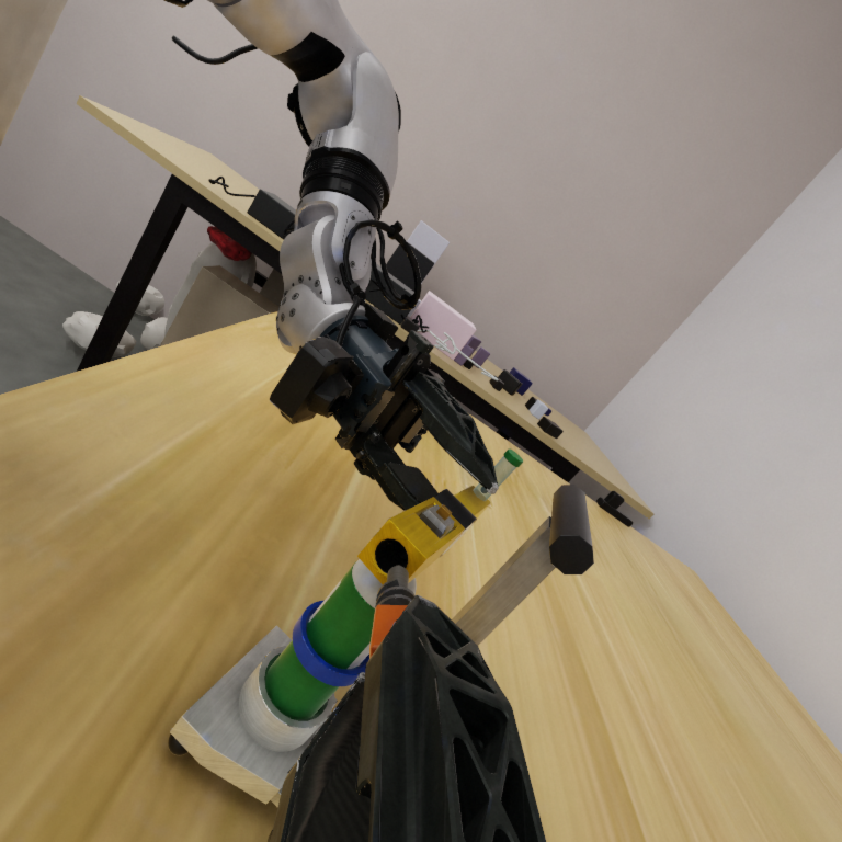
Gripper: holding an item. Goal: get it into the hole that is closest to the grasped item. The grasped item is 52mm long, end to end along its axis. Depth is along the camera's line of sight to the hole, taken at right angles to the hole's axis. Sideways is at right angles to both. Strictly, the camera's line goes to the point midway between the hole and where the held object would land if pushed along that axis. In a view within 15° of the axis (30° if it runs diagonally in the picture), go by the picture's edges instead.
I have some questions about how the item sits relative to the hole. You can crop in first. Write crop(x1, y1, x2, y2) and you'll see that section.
crop(300, 530, 460, 690)
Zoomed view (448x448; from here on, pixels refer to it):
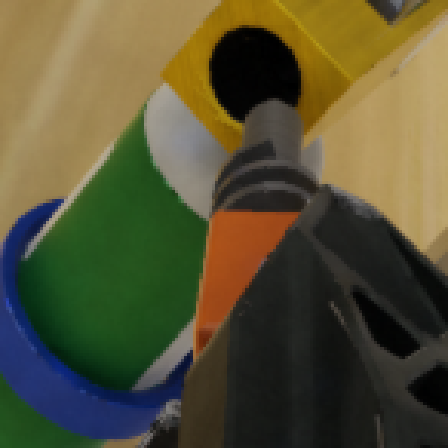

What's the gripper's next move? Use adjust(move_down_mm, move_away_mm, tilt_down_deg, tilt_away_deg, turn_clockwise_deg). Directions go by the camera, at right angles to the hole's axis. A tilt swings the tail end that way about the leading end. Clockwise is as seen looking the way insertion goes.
adjust(-4.4, 3.0, -25, 11, 0)

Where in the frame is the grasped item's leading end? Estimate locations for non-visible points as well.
(275, 107)

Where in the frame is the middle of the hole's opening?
(253, 78)

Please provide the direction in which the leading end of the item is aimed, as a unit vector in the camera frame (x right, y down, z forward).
[0.00, -0.27, 0.96]

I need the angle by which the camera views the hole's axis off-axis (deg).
33

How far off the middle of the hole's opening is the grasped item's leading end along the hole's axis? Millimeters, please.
3.9 mm

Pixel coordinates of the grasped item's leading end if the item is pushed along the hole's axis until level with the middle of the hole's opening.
(289, 96)
